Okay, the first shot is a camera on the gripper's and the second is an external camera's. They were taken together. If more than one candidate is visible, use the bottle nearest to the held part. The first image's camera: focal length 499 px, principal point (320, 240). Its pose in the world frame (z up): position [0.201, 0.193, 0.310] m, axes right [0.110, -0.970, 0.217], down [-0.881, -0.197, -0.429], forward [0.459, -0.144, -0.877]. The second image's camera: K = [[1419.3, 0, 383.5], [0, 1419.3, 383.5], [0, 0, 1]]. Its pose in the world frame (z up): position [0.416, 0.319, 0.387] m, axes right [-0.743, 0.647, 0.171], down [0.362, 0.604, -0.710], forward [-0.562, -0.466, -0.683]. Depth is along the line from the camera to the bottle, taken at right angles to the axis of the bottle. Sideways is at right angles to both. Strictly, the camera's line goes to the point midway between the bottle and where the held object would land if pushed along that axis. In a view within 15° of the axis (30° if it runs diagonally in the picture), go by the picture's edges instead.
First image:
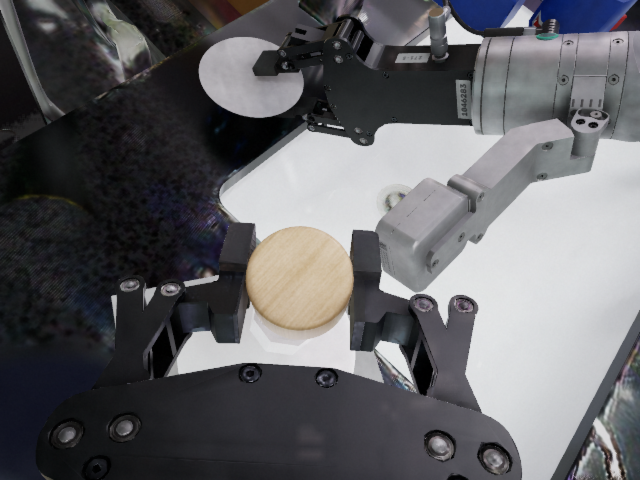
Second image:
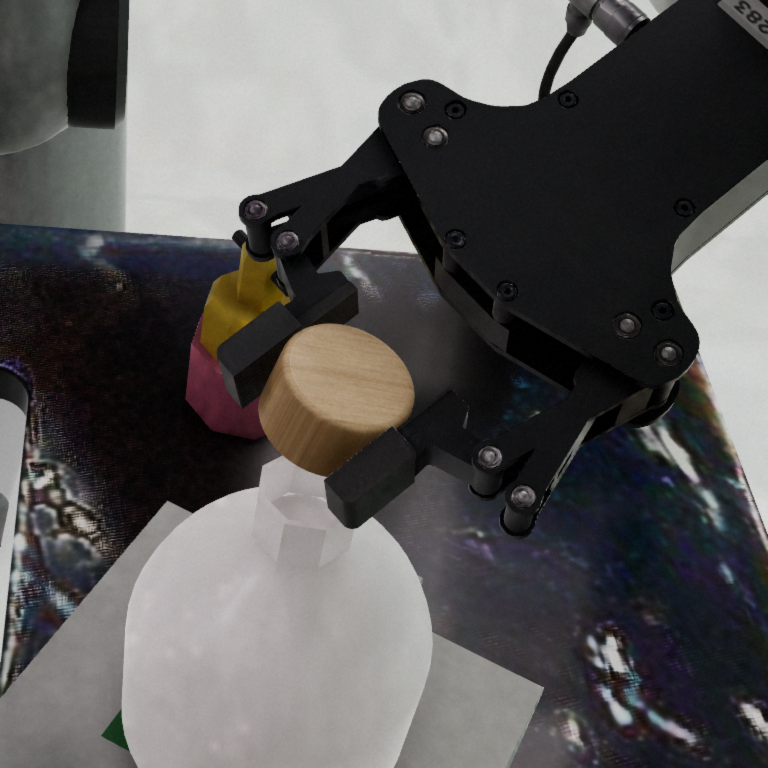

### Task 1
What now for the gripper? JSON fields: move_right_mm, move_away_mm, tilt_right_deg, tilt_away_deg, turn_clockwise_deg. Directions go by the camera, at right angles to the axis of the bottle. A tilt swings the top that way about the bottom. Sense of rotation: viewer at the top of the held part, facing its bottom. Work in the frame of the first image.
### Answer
{"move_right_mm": -0.2, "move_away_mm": 0.2, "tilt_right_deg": 8, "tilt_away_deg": 9, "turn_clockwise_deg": 0}

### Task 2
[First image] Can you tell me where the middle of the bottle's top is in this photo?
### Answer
(288, 311)

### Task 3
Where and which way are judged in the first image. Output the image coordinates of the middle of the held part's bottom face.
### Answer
(300, 290)

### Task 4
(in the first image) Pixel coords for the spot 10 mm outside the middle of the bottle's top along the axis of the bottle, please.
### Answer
(293, 301)

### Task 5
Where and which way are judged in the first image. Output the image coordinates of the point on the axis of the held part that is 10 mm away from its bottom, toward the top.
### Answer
(300, 281)

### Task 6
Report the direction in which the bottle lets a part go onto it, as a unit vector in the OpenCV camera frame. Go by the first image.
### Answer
[-0.22, 0.43, 0.88]

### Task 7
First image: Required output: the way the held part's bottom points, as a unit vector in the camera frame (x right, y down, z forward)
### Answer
[-0.03, 0.36, 0.93]

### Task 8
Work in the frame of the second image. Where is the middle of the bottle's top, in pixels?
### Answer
(309, 488)

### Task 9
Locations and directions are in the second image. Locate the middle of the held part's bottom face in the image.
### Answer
(323, 423)

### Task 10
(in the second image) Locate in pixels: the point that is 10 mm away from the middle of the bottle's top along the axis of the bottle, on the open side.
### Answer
(316, 458)

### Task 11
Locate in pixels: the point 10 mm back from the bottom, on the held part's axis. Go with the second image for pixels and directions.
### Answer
(339, 394)

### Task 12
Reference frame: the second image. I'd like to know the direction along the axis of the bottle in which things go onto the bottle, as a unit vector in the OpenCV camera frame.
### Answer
[-0.17, 0.71, 0.68]

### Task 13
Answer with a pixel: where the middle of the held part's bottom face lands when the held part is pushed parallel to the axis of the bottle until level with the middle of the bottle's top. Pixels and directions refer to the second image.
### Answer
(310, 488)

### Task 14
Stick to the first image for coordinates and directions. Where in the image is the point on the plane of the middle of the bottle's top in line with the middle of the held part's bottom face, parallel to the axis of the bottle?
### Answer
(289, 311)
